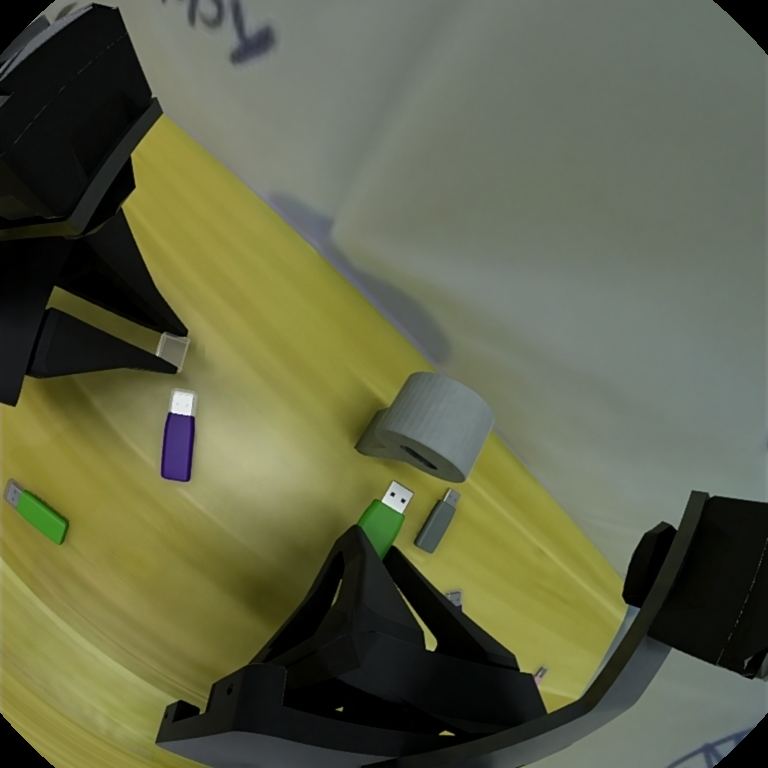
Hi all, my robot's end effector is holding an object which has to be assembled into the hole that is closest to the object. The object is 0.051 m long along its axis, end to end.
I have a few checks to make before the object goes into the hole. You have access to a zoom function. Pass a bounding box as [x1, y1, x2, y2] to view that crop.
[320, 390, 480, 550]
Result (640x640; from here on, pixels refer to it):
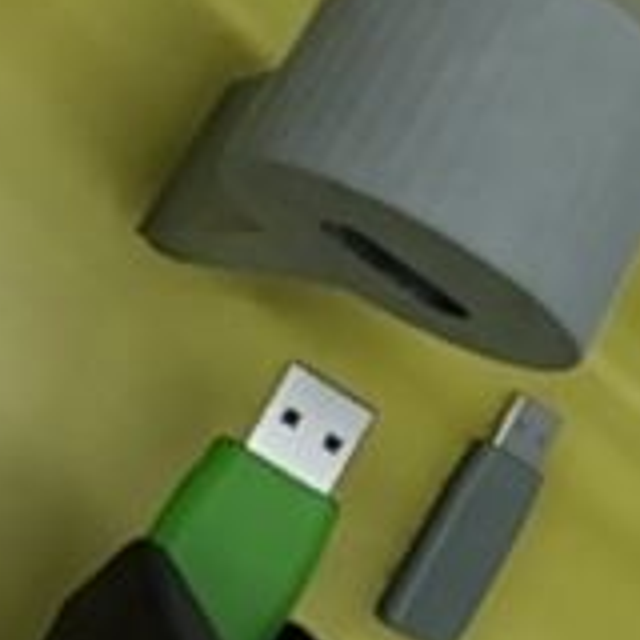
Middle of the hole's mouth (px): [396, 271]
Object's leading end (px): [331, 384]
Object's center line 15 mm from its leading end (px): [265, 496]
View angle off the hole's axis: 77°
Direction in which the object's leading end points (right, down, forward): [0.51, -0.78, 0.37]
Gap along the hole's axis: 14.3 mm
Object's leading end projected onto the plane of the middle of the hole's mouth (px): [392, 279]
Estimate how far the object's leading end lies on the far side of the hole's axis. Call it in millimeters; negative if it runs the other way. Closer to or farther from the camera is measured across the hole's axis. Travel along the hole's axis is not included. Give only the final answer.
4.7
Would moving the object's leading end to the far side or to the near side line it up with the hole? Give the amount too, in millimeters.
4.7 mm to the near side
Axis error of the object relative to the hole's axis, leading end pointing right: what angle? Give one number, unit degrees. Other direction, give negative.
0
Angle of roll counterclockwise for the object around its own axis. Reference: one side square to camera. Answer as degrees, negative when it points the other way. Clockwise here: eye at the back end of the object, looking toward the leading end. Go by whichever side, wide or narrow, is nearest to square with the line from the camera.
-18
